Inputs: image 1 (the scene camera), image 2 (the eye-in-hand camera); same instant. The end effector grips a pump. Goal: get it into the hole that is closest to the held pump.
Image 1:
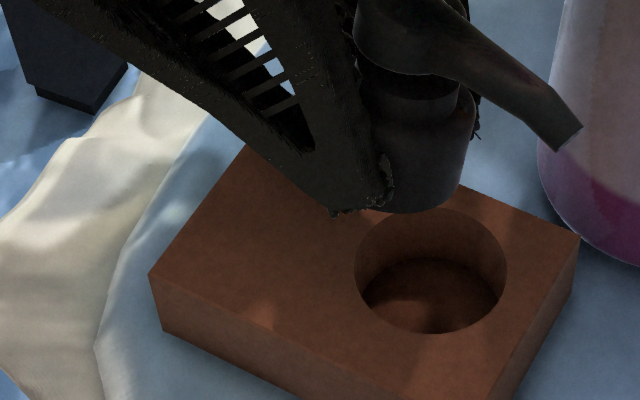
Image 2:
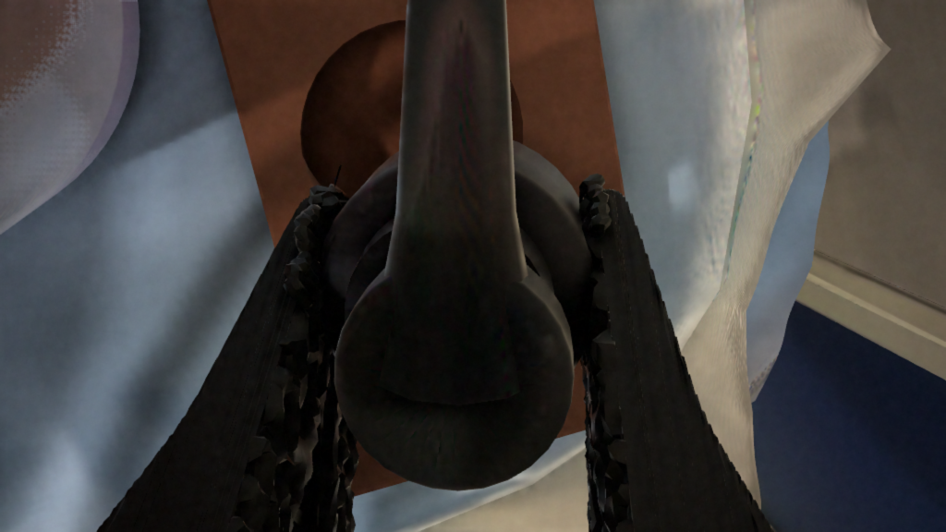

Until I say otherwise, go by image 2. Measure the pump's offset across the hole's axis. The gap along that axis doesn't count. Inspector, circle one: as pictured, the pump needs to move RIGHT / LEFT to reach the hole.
Left
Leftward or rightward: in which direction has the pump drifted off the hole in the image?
Rightward
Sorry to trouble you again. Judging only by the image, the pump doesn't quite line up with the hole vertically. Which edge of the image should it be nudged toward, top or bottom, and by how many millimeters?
Top, 10.7 mm
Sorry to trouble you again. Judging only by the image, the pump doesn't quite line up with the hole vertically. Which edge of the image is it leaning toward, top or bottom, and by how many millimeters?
Bottom, 10.7 mm
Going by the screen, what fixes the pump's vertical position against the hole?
Bring it higher
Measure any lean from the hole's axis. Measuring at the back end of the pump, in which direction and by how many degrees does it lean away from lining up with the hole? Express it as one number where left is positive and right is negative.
+16.1°
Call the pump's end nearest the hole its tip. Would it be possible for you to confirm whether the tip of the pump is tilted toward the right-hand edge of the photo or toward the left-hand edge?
It is tilted toward the right-hand edge.
